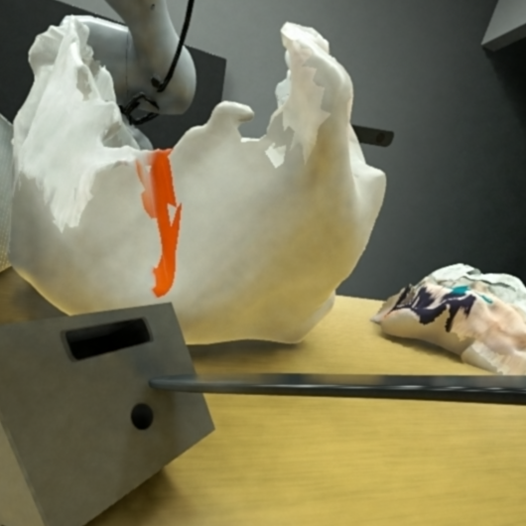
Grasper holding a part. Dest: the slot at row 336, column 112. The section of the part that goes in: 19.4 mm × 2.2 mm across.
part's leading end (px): (156, 380)
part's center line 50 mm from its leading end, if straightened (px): (327, 333)
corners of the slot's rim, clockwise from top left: (63, 331), (143, 317), (151, 340), (74, 360)
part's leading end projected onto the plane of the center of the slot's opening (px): (155, 380)
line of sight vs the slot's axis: 36°

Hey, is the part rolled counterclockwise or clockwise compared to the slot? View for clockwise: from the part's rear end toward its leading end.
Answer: clockwise

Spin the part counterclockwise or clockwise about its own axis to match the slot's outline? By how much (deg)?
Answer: counterclockwise, 9°

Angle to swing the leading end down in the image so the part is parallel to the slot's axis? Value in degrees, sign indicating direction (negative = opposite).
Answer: 11
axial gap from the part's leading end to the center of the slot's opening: 0.0005 m

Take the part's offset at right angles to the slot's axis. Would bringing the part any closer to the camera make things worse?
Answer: No

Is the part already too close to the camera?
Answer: No
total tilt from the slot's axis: 11°
